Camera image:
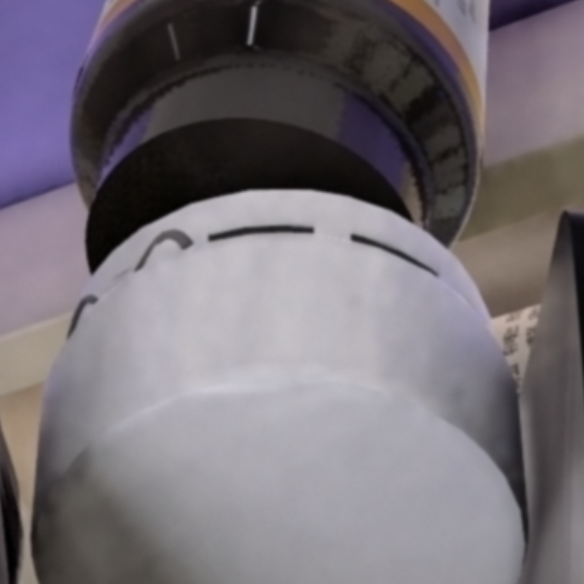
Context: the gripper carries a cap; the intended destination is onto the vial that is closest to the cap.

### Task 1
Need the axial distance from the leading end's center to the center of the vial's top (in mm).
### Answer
10.8 mm

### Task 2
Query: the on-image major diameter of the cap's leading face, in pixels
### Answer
428 px

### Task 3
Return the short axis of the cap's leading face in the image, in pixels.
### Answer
324 px

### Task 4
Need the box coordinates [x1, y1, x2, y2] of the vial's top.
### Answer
[86, 119, 420, 387]

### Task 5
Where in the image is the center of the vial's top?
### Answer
[254, 260]

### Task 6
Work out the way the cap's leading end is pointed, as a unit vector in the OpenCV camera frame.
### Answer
[-0.09, -0.61, 0.79]

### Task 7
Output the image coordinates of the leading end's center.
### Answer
[283, 360]

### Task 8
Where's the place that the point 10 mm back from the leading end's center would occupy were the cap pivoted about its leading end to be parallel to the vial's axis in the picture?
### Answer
[258, 504]

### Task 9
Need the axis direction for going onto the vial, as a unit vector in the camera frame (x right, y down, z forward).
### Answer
[0.02, -0.60, 0.80]

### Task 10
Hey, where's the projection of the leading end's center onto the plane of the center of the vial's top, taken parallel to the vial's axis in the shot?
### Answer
[305, 230]

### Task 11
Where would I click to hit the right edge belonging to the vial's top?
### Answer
[420, 292]

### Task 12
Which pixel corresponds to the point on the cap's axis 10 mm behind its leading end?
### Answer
[283, 506]

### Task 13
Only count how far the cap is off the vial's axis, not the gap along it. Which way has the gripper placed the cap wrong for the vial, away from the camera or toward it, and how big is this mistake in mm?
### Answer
Toward the camera, 2.6 mm.

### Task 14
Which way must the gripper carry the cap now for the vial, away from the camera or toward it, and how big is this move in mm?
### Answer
Away from the camera, 2.6 mm.

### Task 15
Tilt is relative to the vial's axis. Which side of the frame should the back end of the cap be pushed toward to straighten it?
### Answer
Left
